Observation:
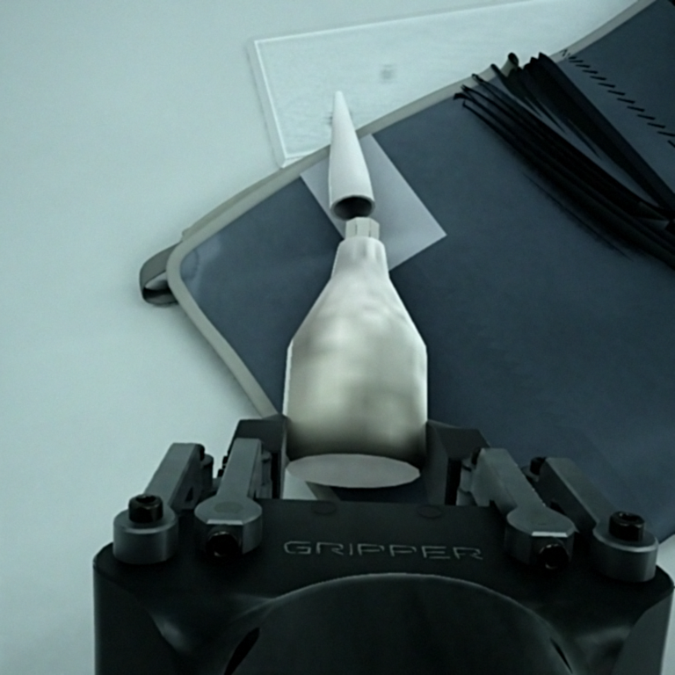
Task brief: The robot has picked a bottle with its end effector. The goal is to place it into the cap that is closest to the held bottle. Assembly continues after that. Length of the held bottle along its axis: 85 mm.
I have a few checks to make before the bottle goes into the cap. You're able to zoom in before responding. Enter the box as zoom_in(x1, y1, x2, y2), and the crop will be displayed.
zoom_in(300, 170, 470, 340)
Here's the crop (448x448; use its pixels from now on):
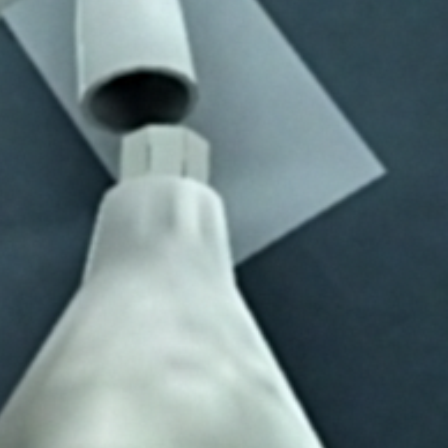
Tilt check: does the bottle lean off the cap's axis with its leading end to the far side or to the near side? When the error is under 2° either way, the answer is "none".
none
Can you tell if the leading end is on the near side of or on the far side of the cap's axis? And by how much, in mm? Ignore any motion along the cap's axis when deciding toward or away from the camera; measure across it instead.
Far side, 0.7 mm
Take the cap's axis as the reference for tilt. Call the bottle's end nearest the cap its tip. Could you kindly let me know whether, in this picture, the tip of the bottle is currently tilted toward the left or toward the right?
The tip is tilted toward the right.
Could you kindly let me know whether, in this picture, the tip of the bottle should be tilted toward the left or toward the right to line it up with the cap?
The tip should be tilted toward the left.
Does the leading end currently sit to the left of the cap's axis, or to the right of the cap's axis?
Right
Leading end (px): [164, 149]
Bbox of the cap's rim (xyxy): [88, 71, 189, 130]
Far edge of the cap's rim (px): [143, 129]
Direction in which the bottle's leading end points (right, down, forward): [0.05, -0.91, 0.41]
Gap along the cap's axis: 7.4 mm
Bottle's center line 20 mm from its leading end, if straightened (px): [182, 284]
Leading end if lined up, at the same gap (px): [145, 149]
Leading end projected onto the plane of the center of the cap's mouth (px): [158, 102]
